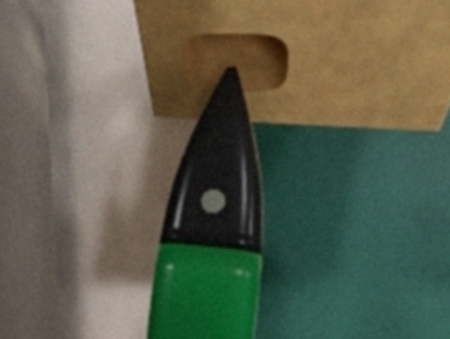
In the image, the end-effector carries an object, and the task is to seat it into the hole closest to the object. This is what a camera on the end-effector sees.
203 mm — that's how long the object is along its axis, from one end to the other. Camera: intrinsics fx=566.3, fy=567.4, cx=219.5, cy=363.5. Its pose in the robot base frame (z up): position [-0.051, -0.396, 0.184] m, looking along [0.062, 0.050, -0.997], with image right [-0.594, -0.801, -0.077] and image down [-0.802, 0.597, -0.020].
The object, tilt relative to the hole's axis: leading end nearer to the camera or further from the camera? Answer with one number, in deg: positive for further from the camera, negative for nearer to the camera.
-20

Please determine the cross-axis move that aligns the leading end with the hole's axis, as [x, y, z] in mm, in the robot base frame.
[-0.2, -0.4, 0.3]

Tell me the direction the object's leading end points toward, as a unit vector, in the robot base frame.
[0.73, -0.68, -0.01]

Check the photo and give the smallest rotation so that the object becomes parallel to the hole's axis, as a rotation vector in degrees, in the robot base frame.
[14, 15, 2]
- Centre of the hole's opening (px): (234, 64)
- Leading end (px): (232, 70)
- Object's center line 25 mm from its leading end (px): (217, 190)
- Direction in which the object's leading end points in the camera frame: [0.12, -0.99, 0.02]
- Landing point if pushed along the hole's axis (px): (232, 65)
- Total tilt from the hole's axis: 20°
